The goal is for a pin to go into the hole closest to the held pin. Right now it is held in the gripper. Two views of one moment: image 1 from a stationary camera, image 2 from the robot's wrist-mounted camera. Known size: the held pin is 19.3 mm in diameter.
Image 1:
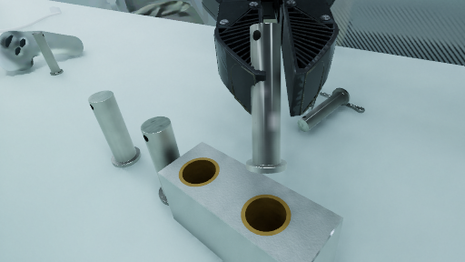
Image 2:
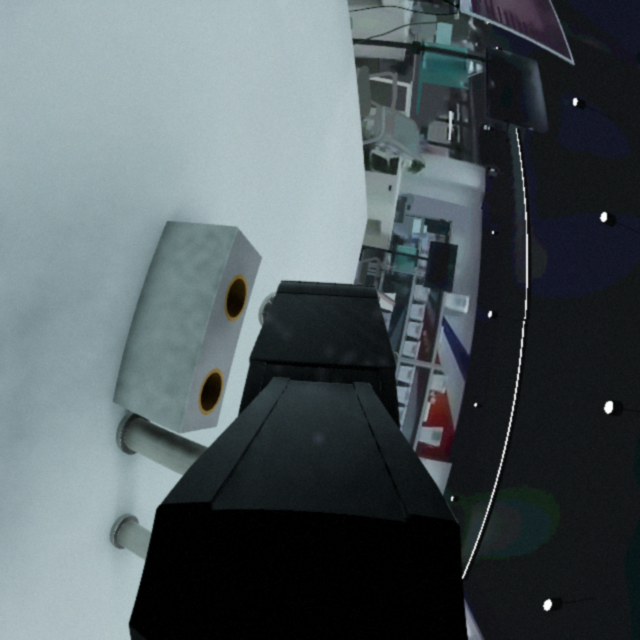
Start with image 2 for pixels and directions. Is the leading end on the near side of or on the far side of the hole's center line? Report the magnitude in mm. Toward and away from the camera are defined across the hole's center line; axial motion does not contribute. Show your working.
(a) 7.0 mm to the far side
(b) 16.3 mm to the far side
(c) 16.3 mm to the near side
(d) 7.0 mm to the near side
Image 2: leading end at (274, 310), hole at (236, 298)
Image 1: leading end at (266, 167), hole at (265, 213)
Let g be the gap along the axis, d the offset away from image 2's camera, and s the offset downward in image 2
s ≈ 2.3 mm
In image 2 it looks 18.5 mm out along the axis: 0.89 g + 0.45 d = 18.5
In image 1 it looks 20.6 mm out along the axis: 0.61 g - 0.7 d + 0.38 s = 20.6
Solving: g = 24.3 mm, d = -7.0 mm
Final answer: d
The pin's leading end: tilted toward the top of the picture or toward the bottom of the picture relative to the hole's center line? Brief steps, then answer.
Leading end at (274, 310)
10 mm back along its center line: (288, 317)
If it were straight, that would be at (294, 314)
The difference has a component of 4.1 px toward the bottom of the picture
At about 2.18 px/mm, that's 4.1 / 2.18 = 1.9 mm
Its back end leans asin(1.9 / 10) = 11° that way, so its leading end points toward the top of the picture
Final answer: Up
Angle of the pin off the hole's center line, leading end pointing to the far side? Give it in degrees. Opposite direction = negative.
26
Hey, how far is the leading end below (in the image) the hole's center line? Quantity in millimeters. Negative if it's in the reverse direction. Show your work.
Leading end at (274, 310), hole at (236, 298)
Gap along the axis ≈ 24.3 mm
Pushed straight in, it lands at (229, 301)
Its miss has a component of 4.5 px toward the bottom of the picture
Scale that way ≈ 1.97 px/mm
Offset = 4.5 / 1.97 = 2.3 mm
Final answer: 2.3
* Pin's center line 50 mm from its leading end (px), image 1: (265, 58)
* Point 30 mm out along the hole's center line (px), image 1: (263, 170)
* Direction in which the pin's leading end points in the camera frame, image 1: [0.02, 0.99, 0.15]
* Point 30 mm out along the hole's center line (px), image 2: (290, 308)
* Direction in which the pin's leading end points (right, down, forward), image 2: [-0.73, -0.35, 0.59]
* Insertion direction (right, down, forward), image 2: [-0.96, -0.20, 0.20]
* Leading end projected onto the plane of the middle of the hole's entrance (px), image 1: (267, 201)
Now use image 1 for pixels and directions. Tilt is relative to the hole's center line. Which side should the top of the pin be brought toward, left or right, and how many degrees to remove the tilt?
Left, 2°
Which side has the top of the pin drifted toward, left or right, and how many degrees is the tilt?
Right, 2°
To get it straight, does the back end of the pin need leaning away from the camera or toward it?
Toward the camera
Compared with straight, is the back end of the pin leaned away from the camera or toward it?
Away from the camera
